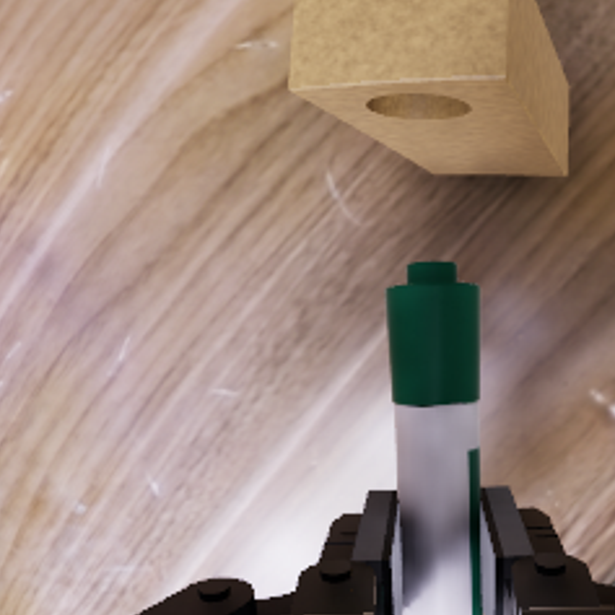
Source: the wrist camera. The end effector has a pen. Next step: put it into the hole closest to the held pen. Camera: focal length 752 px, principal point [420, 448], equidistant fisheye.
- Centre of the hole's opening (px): [418, 107]
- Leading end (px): [431, 263]
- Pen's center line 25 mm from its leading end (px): [435, 391]
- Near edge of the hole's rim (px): [418, 93]
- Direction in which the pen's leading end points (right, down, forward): [-0.03, -0.99, -0.13]
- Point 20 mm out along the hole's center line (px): [414, 205]
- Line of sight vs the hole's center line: 75 degrees
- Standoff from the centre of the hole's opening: 31.4 mm
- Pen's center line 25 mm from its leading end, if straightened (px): [426, 390]
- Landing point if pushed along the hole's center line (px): [437, 108]

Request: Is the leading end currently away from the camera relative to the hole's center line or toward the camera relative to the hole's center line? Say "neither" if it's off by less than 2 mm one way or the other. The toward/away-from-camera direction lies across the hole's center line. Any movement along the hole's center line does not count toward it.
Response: neither

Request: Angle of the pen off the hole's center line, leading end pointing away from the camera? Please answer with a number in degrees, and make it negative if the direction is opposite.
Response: 4
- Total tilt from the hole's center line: 6 degrees
